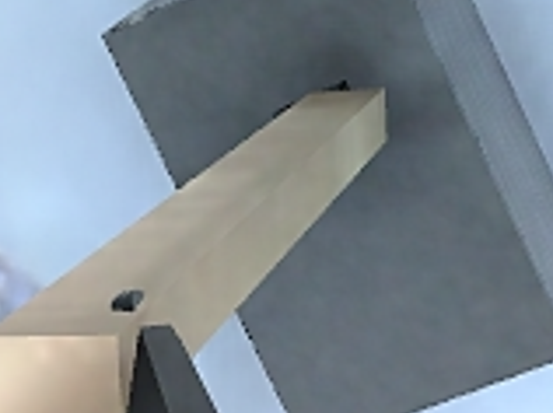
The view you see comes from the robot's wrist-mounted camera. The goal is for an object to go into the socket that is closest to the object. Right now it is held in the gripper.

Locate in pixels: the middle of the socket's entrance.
(320, 124)
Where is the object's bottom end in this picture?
(349, 116)
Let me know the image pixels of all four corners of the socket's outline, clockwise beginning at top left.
(269, 113), (345, 80), (371, 134), (295, 167)
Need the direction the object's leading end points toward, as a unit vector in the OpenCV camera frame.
[0.27, -0.17, 0.95]
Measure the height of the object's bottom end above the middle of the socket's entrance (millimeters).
2.1
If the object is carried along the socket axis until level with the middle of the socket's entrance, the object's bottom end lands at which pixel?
(351, 111)
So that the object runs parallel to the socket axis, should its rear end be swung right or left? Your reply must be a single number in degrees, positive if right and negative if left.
1.4
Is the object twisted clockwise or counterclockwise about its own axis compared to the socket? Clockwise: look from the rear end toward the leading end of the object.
clockwise
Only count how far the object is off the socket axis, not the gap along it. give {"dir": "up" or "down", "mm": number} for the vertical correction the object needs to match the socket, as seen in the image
{"dir": "down", "mm": 1.6}
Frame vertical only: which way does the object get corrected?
Toward the bottom
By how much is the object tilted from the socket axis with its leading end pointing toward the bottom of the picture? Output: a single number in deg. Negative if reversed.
4.7
